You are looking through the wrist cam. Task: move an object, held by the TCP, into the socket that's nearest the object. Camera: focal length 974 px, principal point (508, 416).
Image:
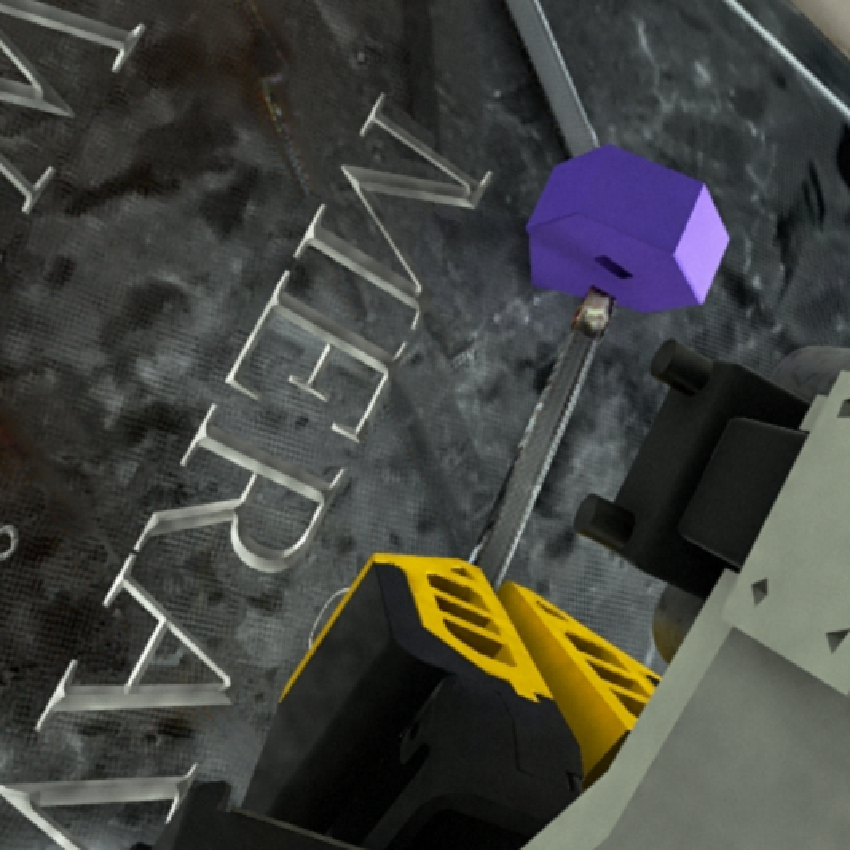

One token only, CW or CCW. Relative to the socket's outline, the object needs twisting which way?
CW
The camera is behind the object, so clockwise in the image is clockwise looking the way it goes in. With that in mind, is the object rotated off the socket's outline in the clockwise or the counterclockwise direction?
It's rotated off in the counterclockwise direction.
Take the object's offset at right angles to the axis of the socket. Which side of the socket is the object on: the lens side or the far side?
the far side
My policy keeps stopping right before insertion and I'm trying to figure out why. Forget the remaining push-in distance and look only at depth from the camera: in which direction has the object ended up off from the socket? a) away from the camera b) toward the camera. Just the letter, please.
a
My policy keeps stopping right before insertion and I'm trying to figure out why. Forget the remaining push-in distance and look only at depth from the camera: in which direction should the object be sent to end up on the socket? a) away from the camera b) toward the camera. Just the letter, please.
b
